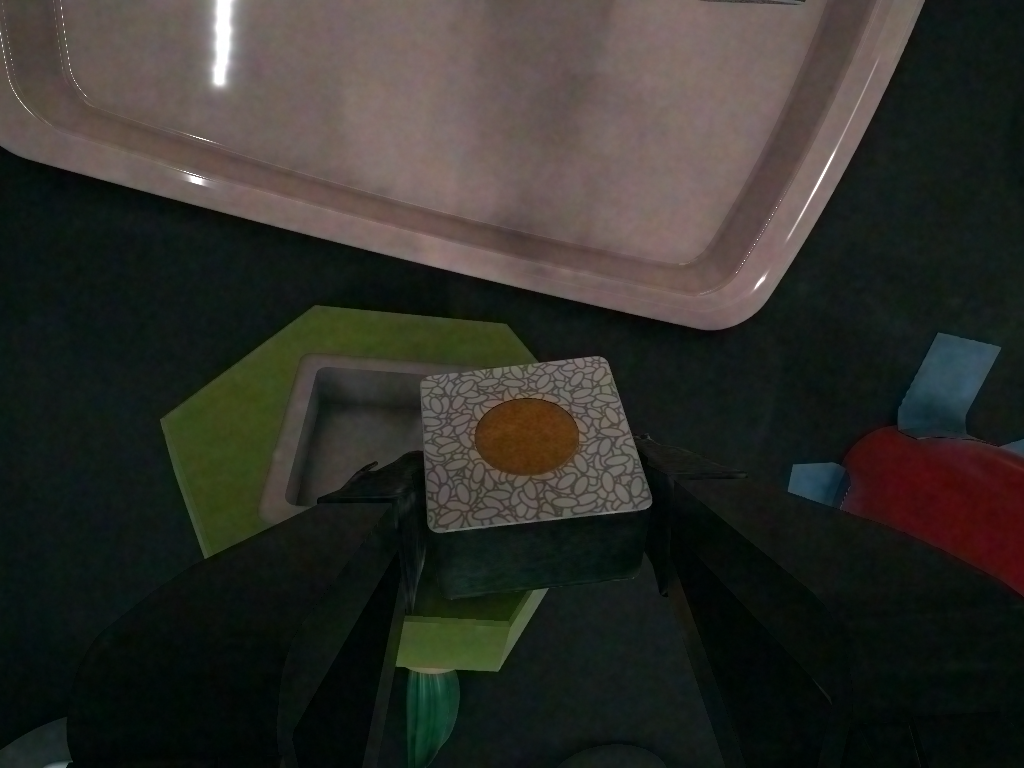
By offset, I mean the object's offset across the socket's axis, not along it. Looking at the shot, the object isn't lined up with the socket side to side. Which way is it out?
Right
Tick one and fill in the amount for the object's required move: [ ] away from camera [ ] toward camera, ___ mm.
Away from camera, 20.7 mm
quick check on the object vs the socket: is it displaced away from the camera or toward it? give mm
toward the camera, 20.7 mm
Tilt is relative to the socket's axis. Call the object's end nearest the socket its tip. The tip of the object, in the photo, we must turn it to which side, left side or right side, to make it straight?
left
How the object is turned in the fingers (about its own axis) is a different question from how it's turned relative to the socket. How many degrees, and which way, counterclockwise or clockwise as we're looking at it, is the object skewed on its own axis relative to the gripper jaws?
5 degrees counterclockwise
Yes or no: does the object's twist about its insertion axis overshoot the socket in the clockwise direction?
No
